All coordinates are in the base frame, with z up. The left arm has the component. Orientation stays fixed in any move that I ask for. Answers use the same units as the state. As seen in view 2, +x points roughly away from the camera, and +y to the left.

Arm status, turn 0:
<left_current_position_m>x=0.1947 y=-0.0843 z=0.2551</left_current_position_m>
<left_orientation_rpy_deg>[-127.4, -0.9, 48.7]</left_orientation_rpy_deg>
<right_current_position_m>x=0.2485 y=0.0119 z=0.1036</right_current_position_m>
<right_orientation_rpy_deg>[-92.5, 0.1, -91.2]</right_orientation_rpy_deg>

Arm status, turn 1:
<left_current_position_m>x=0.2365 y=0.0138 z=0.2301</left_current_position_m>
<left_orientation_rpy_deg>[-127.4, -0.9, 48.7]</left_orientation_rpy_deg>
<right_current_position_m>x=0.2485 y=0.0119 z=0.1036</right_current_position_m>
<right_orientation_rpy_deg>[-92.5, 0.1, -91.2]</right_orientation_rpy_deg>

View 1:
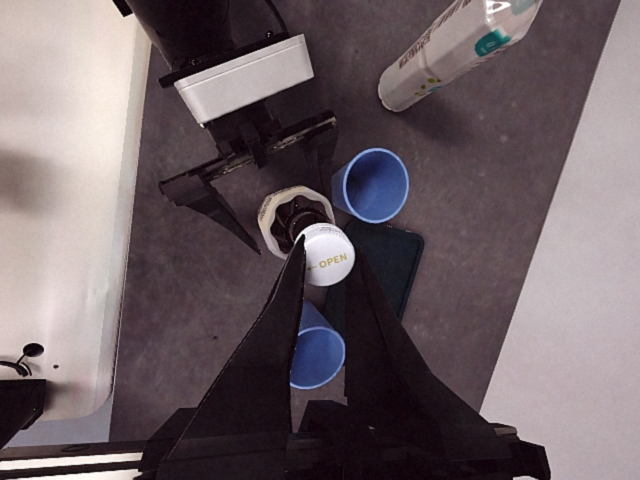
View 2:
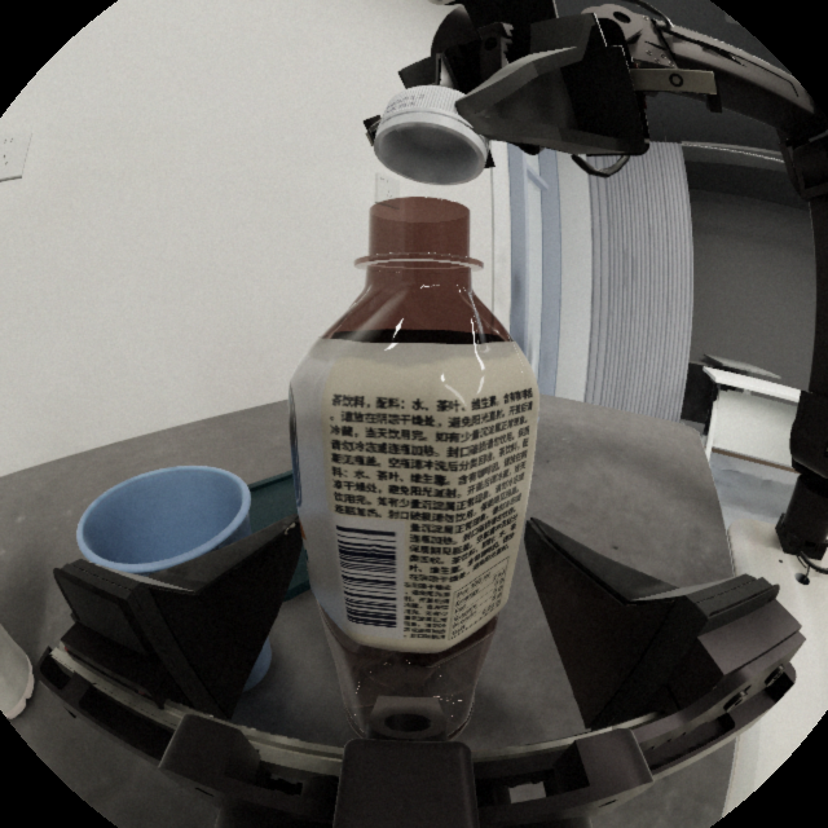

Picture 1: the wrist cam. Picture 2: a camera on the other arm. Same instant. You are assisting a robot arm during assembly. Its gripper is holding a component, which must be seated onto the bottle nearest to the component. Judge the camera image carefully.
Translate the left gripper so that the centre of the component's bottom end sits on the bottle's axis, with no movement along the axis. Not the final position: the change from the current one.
x=-0.0055 y=0.0021 z=0.0000
